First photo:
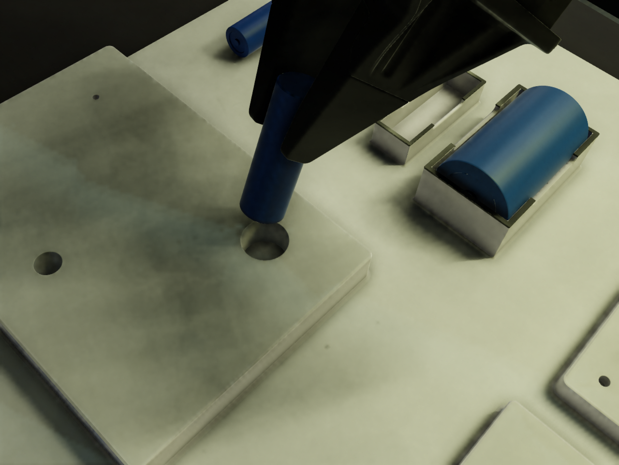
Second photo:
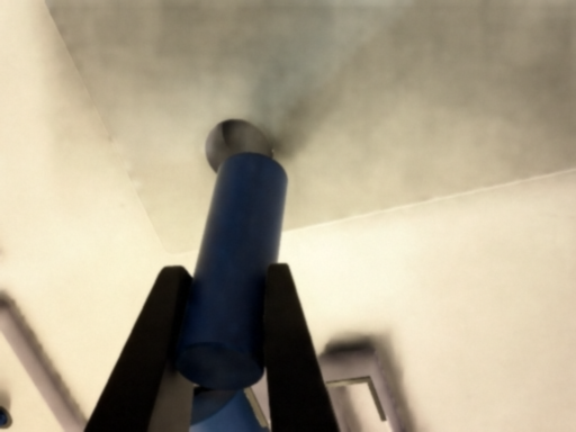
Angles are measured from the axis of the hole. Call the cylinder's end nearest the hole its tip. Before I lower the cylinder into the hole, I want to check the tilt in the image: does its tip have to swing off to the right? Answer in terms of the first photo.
Yes

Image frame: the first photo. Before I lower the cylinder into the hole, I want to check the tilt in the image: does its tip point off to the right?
No

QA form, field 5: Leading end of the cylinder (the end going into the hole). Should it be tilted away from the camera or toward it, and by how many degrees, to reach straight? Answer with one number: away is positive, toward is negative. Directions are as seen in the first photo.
14°

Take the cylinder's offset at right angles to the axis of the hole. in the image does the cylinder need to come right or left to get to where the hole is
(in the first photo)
right

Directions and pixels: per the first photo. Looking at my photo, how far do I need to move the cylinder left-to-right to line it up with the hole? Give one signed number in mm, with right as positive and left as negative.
+1.1 mm

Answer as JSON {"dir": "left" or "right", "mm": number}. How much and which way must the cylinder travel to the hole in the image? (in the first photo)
{"dir": "right", "mm": 1.1}

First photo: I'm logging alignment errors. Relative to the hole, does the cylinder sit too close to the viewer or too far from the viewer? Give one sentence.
It sits too far from the viewer.
